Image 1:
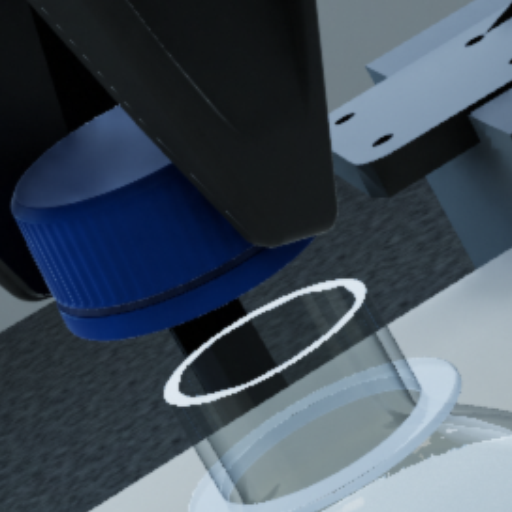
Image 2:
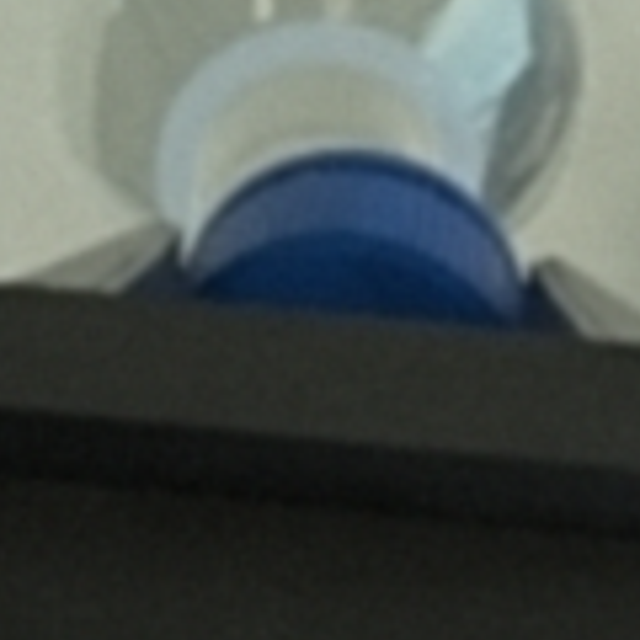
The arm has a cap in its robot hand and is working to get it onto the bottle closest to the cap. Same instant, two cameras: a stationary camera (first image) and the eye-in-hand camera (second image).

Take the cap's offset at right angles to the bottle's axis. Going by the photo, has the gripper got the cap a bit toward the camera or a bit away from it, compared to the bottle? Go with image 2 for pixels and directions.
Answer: A bit away from the camera, 0.7 mm.
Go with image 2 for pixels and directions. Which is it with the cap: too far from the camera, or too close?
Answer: Too far from the camera, 0.7 mm.
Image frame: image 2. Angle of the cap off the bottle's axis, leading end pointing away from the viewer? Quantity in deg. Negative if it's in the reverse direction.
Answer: 2
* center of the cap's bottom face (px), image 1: (198, 263)
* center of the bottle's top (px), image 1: (264, 341)
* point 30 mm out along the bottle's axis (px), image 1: (122, 95)
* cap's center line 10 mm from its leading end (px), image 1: (157, 180)
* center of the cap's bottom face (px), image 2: (354, 311)
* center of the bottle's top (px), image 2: (320, 242)
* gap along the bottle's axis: 10.2 mm
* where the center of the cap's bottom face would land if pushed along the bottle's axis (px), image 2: (351, 248)
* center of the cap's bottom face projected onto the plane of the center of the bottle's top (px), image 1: (245, 345)
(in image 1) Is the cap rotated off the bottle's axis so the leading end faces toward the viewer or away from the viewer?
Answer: away
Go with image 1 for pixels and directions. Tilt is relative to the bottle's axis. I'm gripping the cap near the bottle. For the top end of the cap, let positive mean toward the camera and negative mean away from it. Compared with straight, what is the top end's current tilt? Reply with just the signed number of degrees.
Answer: 5
